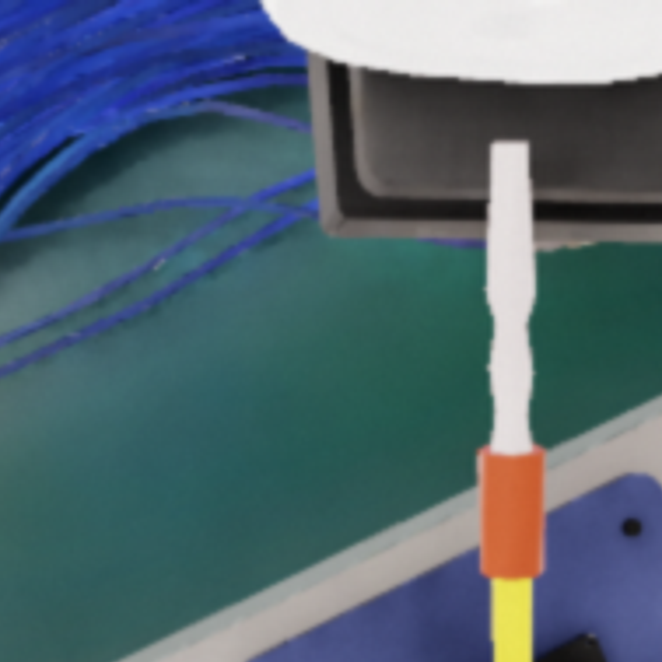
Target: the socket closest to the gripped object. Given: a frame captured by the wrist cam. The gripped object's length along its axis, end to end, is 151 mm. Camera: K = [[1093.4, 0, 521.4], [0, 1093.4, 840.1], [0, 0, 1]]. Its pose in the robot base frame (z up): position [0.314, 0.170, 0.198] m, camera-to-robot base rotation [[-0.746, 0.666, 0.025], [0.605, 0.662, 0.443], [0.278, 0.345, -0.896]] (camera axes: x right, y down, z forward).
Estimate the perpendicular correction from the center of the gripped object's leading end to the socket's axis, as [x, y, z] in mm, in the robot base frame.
[0.1, -0.1, 0.6]
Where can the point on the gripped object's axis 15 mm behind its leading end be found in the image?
(512, 515)
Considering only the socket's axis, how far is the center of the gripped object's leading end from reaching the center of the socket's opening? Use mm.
3 mm
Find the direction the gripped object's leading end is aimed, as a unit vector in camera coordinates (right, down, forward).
[0.00, -0.85, -0.52]
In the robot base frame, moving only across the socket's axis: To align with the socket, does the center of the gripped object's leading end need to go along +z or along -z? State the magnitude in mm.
+z, 1 mm
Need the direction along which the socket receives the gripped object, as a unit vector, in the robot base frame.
[-0.62, -0.78, 0.00]
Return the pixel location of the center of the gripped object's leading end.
(509, 142)
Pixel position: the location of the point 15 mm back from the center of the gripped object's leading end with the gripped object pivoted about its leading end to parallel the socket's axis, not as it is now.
(514, 525)
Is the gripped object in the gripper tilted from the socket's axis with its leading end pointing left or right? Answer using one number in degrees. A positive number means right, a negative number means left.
0.5
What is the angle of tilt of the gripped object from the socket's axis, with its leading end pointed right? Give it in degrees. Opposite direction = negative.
0.5
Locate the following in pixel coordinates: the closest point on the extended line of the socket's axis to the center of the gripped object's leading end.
(511, 139)
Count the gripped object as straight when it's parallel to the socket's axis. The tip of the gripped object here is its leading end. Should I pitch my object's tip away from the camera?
Yes.
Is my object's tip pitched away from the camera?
No.
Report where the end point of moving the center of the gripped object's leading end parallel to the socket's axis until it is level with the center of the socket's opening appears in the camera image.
(508, 41)
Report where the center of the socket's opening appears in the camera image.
(509, 35)
